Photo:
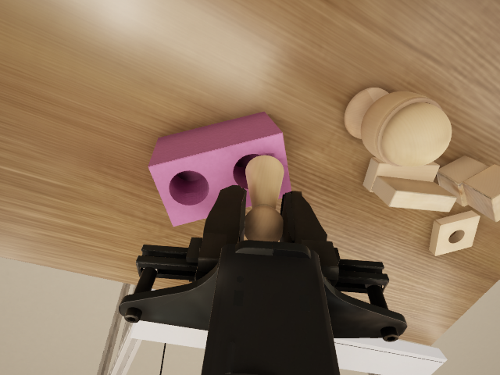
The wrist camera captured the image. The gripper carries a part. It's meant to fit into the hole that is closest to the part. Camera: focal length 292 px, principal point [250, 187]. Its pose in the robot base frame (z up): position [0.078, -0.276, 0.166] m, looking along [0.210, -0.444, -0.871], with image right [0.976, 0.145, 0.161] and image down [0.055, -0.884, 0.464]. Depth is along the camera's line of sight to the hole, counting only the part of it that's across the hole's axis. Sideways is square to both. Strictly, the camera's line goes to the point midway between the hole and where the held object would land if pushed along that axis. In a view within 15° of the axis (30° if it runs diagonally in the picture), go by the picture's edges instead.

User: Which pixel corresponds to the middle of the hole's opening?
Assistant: [252, 172]
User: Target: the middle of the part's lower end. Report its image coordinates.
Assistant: [264, 171]
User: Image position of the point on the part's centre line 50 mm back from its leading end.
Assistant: [263, 226]
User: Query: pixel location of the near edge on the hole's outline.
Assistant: [244, 155]
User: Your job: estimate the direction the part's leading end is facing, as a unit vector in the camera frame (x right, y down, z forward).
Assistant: [0.05, -0.58, 0.81]
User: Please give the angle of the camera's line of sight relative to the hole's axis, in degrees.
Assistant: 27°
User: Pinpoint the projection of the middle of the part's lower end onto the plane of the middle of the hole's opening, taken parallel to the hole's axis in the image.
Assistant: [263, 169]
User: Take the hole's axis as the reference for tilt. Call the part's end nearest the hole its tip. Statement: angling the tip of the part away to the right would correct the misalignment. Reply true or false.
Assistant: false
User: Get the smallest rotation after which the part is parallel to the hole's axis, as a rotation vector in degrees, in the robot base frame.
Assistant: [-9, 11, 0]
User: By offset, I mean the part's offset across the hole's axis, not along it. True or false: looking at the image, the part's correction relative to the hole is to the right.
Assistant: False
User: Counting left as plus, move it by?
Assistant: 7.2 mm
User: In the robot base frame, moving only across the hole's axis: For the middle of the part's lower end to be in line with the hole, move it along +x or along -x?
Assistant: -x
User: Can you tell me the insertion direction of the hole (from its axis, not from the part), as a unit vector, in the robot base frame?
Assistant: [0.00, 0.00, -1.00]
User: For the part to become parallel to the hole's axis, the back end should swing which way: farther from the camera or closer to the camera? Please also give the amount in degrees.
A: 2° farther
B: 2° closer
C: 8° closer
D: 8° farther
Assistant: B
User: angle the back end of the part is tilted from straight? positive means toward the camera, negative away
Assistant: -2°
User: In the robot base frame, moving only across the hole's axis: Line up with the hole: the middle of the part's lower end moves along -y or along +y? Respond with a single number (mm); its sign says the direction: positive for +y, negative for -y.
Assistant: -2.7
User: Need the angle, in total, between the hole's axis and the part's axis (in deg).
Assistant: 14°
